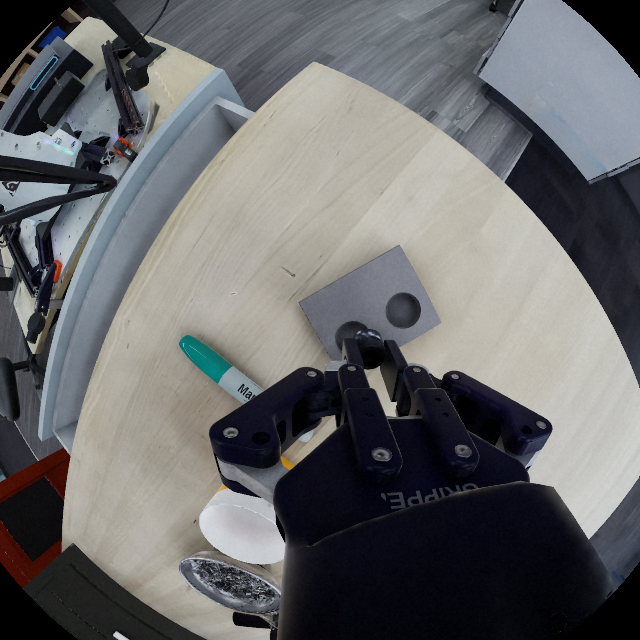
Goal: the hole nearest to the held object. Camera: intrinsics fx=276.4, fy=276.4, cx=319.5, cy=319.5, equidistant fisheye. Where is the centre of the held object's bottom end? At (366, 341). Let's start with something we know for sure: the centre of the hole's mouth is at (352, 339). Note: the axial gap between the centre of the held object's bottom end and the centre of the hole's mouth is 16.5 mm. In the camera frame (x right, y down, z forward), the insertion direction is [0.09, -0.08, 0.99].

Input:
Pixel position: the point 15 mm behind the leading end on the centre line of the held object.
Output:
(369, 356)

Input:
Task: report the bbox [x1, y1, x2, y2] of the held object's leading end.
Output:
[351, 328, 382, 353]

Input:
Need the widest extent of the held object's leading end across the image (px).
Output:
31 px

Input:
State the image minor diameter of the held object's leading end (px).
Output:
24 px

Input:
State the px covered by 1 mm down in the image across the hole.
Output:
1.4

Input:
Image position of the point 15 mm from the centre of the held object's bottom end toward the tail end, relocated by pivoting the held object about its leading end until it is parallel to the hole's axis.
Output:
(368, 345)

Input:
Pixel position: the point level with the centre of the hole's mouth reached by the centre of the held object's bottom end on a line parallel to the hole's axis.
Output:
(365, 338)

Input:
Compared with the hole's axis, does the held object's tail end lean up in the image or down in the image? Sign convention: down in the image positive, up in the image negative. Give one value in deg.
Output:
27

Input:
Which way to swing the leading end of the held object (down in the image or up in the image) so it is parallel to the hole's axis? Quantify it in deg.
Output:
Down, 27 deg

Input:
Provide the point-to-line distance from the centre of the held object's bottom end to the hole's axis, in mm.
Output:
8.7 mm

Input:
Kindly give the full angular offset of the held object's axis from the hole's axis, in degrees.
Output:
28 deg
